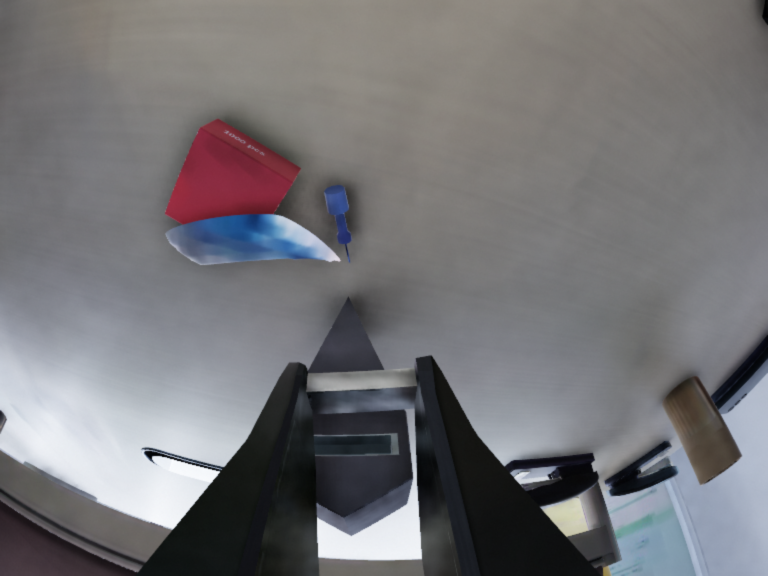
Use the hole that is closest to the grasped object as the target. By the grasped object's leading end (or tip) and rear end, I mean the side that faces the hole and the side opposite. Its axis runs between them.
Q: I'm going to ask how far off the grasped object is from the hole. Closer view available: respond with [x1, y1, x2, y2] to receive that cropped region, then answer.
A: [260, 310, 520, 570]
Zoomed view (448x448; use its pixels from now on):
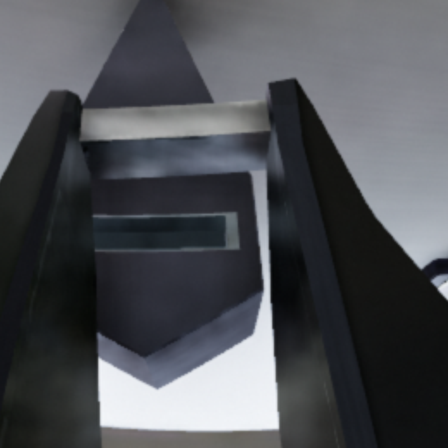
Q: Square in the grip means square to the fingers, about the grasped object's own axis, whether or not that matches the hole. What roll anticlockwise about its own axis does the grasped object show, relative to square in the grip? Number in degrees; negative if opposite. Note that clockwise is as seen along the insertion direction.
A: 3
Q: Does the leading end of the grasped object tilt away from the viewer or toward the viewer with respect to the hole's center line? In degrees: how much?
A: 0 deg
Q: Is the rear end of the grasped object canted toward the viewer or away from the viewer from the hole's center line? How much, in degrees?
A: 0 deg
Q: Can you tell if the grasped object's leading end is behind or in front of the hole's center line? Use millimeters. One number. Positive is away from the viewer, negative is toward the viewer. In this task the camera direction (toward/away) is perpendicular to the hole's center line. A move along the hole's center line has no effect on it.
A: 2.1
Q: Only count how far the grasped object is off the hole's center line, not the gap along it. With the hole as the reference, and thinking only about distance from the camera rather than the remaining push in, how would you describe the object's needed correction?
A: Closer to the camera
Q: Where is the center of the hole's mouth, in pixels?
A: (144, 233)
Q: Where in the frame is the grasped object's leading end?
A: (182, 160)
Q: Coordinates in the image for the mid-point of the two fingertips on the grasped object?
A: (181, 146)
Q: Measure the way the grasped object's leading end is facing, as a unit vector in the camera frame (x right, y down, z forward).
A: [-0.01, 0.79, 0.62]
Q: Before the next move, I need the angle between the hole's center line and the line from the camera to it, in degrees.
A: 27
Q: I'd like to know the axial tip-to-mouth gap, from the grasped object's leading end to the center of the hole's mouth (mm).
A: 21.4
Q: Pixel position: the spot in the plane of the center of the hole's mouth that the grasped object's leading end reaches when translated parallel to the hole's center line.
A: (185, 219)
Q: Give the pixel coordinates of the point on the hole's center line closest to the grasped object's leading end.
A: (133, 176)
